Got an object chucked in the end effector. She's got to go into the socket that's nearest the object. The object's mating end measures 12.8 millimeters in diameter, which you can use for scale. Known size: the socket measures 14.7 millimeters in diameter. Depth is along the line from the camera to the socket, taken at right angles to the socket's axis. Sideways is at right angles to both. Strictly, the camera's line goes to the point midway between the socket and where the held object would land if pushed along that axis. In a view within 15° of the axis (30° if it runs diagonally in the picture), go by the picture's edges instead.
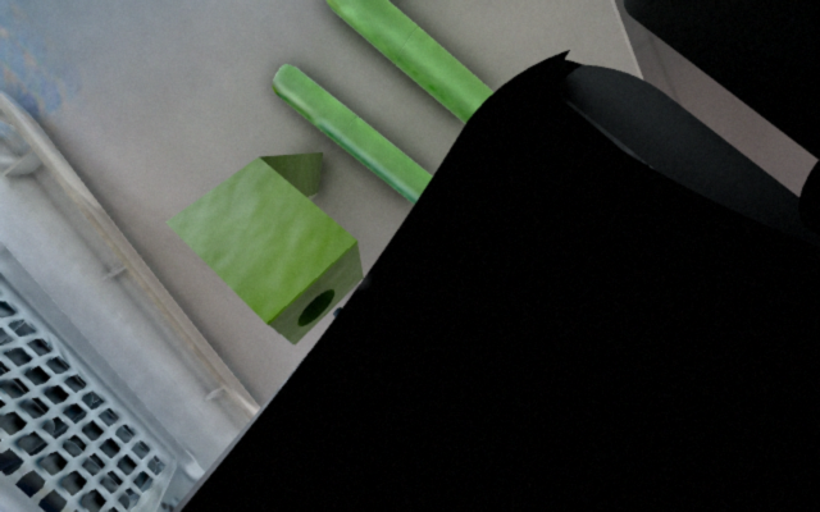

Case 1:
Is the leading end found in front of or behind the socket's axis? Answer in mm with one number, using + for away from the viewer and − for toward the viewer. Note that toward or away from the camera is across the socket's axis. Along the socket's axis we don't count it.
7.5
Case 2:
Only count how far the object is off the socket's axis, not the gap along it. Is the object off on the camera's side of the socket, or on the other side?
the other side
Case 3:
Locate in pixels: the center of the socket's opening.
(317, 307)
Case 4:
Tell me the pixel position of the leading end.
(336, 310)
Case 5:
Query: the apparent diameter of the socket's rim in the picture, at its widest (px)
50 px
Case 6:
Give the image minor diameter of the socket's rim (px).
16 px
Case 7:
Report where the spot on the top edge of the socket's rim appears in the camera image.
(334, 290)
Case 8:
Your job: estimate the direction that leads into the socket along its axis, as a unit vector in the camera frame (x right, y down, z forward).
[-0.75, -0.62, 0.23]
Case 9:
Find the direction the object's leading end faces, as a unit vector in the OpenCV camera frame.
[-0.76, -0.61, 0.23]
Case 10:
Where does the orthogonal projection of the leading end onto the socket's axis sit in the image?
(323, 314)
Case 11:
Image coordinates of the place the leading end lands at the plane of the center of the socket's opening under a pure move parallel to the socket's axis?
(330, 304)
